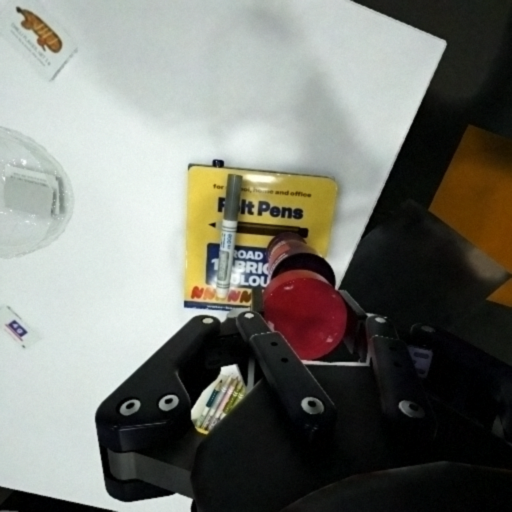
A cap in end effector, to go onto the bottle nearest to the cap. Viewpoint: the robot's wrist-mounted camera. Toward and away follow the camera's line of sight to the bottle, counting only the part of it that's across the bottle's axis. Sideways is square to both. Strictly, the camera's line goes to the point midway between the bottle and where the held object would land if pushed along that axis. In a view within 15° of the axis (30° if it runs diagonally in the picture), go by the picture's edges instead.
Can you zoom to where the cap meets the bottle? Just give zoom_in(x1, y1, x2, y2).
zoom_in(210, 220, 360, 370)
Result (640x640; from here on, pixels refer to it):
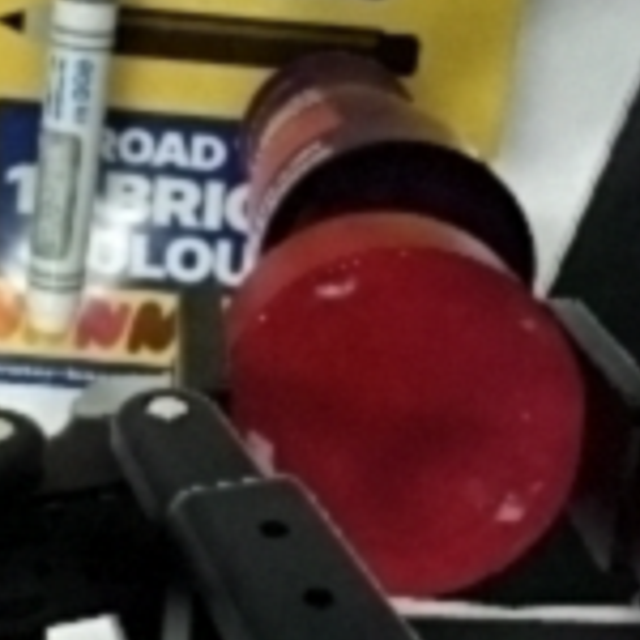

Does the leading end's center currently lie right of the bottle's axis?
no

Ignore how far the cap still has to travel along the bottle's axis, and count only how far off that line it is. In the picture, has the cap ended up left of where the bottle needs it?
Yes
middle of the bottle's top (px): (408, 300)
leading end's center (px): (376, 373)
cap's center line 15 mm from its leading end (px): (394, 415)
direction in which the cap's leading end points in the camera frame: [0.00, -0.17, 0.99]
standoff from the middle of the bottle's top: 21.6 mm
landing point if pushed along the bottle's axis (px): (354, 315)
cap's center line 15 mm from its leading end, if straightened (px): (394, 424)
